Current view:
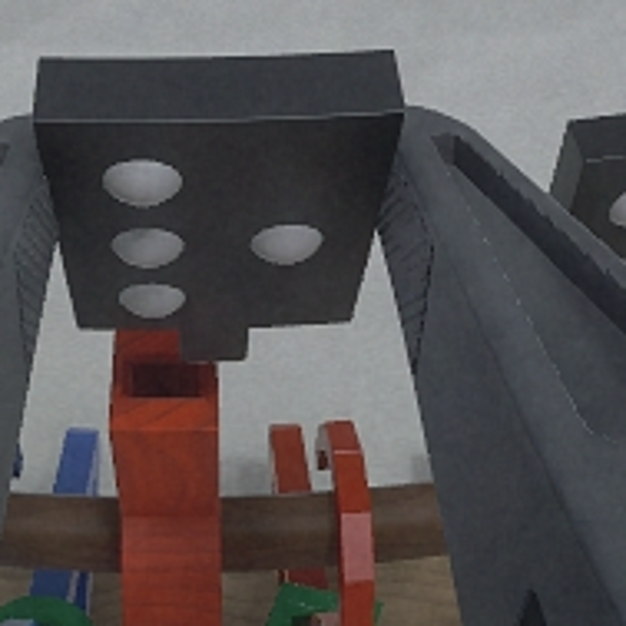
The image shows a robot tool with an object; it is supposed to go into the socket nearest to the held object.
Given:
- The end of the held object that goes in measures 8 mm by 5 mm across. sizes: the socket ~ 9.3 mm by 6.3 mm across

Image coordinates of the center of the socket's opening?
x=164, y=376
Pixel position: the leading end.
x=212, y=351
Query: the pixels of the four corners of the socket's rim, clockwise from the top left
x=127, y=356, x=202, y=355, x=203, y=396, x=125, y=396
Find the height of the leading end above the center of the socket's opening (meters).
0.0109 m
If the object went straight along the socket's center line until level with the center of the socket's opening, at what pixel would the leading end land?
x=213, y=399
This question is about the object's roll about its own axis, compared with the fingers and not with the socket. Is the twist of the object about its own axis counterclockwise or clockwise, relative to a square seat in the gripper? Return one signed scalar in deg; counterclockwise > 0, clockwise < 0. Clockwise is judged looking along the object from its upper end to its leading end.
1
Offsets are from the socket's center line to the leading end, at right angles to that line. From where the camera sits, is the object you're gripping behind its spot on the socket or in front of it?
In front
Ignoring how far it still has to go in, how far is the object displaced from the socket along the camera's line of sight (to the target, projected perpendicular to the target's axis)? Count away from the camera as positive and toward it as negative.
-4.2 mm
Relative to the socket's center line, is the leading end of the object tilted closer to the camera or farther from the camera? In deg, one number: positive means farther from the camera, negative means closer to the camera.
15
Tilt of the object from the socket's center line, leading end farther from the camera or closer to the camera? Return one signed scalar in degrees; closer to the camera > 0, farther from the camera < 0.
-15
